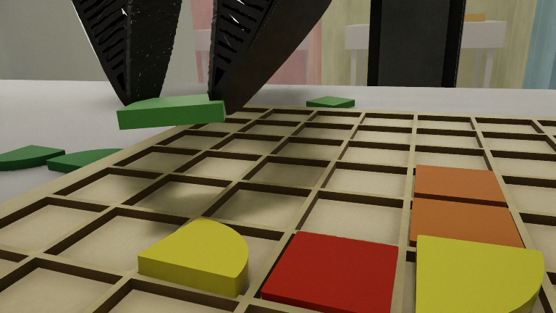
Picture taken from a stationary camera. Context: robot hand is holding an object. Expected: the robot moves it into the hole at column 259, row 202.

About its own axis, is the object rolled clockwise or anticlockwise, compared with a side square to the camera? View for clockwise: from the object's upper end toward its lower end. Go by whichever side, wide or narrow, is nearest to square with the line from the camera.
Clockwise
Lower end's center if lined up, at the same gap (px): (254, 110)
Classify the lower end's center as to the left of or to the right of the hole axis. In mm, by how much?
22 mm left
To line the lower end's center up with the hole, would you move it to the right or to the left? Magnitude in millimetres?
22 mm right
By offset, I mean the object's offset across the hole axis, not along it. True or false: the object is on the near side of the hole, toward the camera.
True
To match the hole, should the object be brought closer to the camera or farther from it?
Farther
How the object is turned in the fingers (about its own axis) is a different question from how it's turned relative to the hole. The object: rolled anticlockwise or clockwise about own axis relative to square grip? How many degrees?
23° anticlockwise
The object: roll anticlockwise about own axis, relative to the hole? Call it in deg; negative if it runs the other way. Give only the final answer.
24
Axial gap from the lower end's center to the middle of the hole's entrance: 31 mm
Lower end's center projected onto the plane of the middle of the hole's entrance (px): (191, 213)
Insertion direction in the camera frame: [0.03, 0.94, 0.33]
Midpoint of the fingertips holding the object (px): (177, 113)
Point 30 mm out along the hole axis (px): (254, 111)
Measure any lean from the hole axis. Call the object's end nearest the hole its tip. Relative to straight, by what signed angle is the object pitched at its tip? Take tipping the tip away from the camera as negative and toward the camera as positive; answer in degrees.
+4°
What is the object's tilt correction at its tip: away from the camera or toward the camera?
The tip needs 4° away from the camera.
